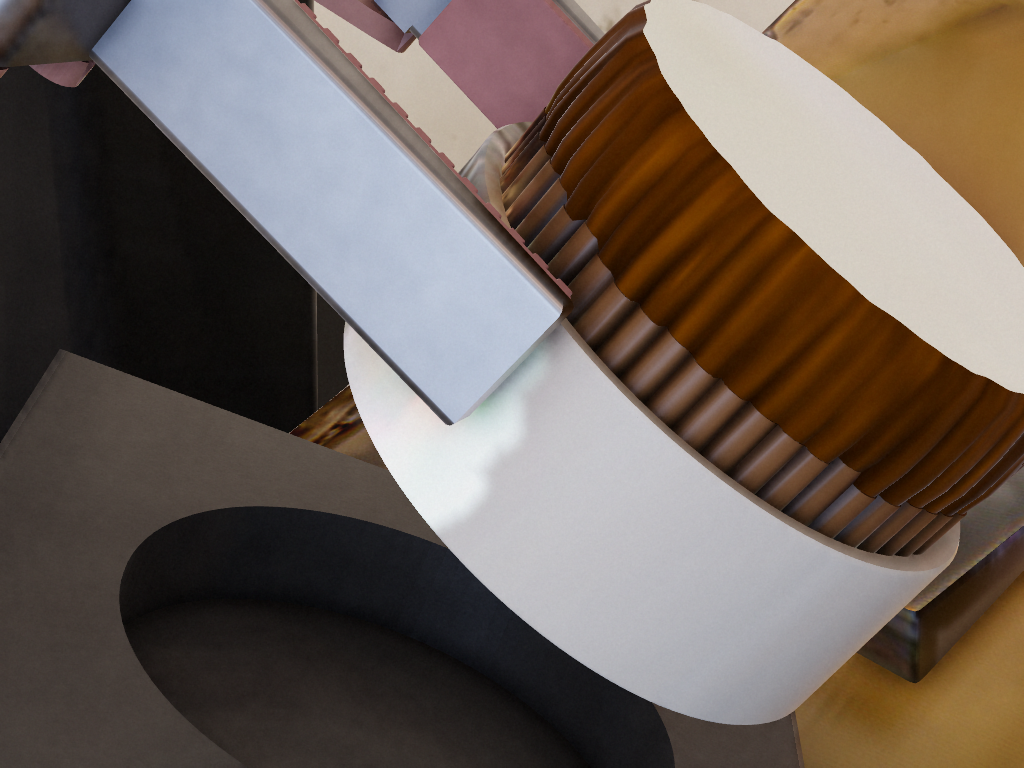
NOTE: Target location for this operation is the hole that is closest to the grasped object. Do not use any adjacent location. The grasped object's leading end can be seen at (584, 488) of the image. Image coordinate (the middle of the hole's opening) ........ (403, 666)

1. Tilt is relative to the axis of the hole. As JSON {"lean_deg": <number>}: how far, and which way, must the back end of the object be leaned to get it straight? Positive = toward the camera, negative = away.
{"lean_deg": -4}
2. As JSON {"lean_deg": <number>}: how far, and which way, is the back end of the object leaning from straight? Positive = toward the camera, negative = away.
{"lean_deg": 4}
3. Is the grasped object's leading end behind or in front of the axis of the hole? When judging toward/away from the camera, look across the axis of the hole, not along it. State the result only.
in front
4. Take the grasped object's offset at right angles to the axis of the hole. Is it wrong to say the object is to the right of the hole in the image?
No
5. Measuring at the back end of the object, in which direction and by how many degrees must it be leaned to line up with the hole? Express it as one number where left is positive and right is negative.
+17°
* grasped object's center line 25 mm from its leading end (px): (703, 361)
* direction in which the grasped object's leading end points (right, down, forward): [-0.61, 0.68, 0.40]
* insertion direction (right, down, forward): [-0.37, 0.86, 0.35]
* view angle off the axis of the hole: 61°
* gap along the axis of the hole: 38.3 mm
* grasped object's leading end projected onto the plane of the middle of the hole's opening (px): (483, 715)
